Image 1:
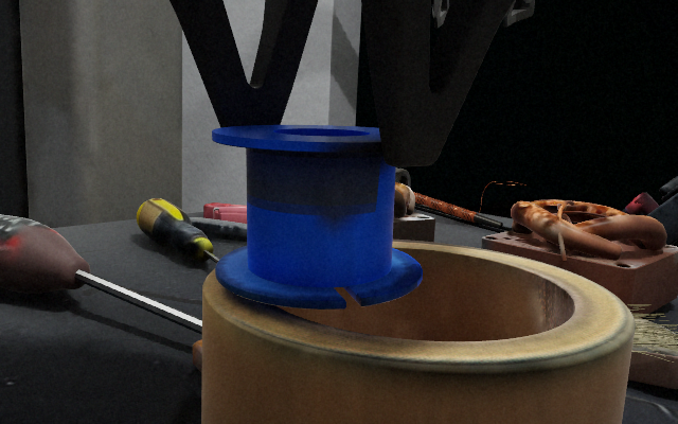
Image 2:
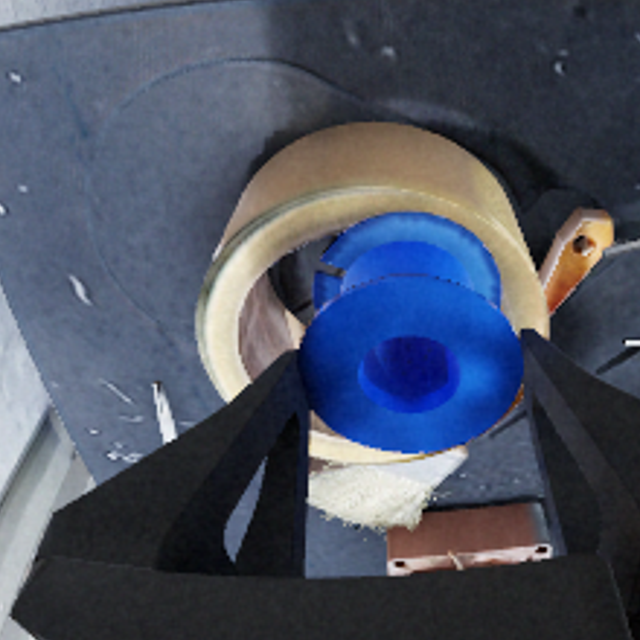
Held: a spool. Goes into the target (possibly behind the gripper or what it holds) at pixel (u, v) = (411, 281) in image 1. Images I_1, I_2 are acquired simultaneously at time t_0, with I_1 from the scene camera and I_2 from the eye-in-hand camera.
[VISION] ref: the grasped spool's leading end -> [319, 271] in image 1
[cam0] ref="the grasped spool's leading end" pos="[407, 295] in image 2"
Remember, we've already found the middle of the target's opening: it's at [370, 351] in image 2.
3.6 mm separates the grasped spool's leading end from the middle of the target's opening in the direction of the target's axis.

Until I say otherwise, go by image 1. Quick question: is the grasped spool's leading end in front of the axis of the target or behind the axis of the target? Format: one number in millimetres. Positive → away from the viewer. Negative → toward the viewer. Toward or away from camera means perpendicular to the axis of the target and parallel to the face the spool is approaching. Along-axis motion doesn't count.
-8.3

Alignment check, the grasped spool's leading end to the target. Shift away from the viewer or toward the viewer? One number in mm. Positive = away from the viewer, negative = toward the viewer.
8.3

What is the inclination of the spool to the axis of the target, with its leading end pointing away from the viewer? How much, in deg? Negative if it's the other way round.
3

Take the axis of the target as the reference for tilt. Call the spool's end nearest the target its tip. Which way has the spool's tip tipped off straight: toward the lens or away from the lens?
Away from the lens, by 3°.

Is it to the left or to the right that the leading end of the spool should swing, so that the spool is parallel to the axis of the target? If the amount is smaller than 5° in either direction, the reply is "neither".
neither

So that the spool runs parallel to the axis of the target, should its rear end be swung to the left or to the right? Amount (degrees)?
right, 1°

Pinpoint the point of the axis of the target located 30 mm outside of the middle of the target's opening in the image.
[419, 166]

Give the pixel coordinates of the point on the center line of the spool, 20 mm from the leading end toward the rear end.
[321, 191]

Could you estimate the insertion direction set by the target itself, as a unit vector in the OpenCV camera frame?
[-0.05, 0.98, 0.17]

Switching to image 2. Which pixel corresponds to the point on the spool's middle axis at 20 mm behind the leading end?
[408, 339]

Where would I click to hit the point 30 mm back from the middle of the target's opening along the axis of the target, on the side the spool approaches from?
[369, 425]

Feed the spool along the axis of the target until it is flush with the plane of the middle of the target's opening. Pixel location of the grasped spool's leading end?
[406, 287]

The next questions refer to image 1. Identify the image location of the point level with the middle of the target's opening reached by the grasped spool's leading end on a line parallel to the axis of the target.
[319, 285]

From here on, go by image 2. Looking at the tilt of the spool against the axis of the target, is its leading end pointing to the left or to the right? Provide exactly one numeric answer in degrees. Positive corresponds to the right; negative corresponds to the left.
1
